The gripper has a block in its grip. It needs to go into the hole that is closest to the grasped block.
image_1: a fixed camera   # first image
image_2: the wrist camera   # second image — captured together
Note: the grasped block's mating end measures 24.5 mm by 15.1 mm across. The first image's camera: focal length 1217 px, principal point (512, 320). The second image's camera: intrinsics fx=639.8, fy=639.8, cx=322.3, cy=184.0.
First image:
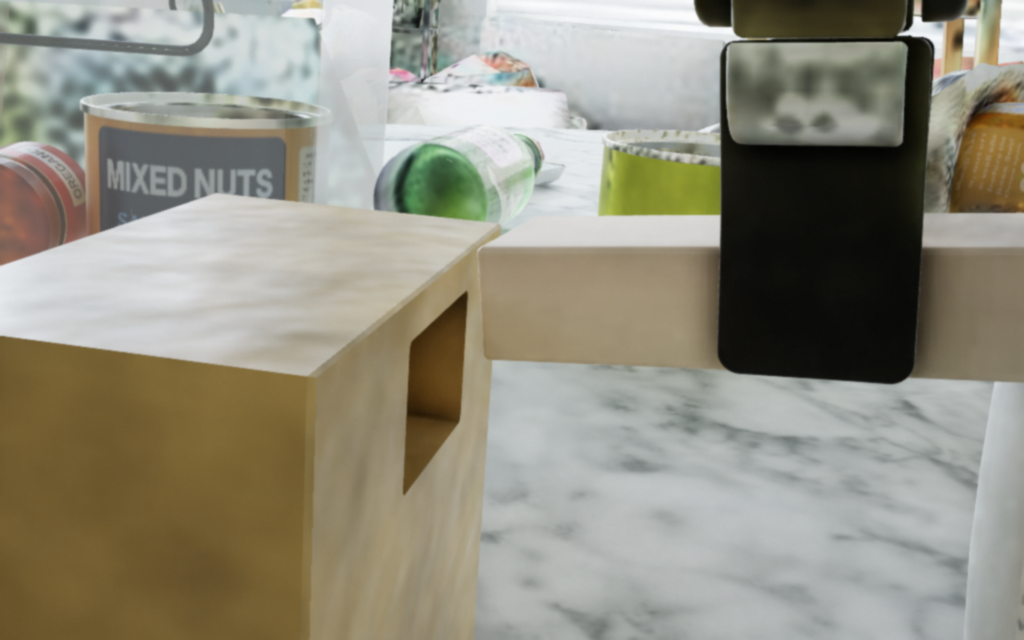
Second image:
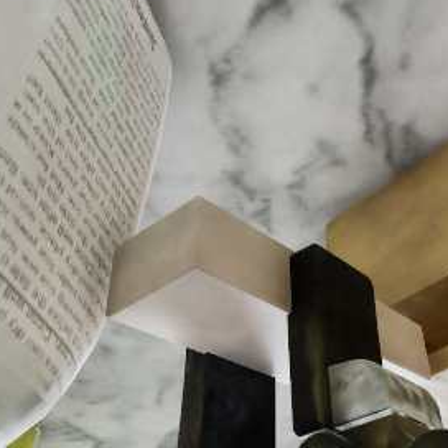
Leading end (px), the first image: (509, 283)
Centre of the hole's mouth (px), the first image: (437, 385)
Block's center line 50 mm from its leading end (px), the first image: (897, 290)
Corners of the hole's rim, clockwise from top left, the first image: (409, 342), (468, 288), (460, 421), (402, 498)
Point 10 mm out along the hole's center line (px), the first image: (510, 395)
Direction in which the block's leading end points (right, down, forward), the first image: [-0.95, -0.03, 0.32]
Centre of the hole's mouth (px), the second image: (418, 324)
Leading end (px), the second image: (387, 367)
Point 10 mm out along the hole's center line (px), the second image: (394, 309)
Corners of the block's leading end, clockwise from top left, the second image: (346, 356), (422, 325), (433, 380), (352, 410)
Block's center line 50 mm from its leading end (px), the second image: (253, 304)
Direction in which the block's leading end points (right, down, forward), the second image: [0.62, 0.45, 0.64]
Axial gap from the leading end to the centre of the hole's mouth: 8 mm
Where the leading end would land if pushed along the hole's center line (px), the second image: (406, 377)
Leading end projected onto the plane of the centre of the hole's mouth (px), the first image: (454, 277)
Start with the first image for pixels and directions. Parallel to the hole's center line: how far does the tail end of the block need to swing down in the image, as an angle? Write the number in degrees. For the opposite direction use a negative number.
+5
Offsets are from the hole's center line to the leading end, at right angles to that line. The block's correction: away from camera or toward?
Toward the camera.
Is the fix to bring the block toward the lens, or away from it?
Toward the lens, 2 mm.
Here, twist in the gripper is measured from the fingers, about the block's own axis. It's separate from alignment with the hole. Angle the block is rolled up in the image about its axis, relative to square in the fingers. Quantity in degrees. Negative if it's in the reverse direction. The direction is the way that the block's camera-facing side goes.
-1
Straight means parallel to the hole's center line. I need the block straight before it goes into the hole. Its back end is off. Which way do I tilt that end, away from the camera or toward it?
Away from the camera.
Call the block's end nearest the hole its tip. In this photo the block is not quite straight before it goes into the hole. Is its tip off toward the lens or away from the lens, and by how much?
Away from the lens, 8°
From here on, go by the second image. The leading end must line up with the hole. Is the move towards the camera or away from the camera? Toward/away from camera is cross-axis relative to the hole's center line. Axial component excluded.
Away
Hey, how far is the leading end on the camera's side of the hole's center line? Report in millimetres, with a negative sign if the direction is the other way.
+5
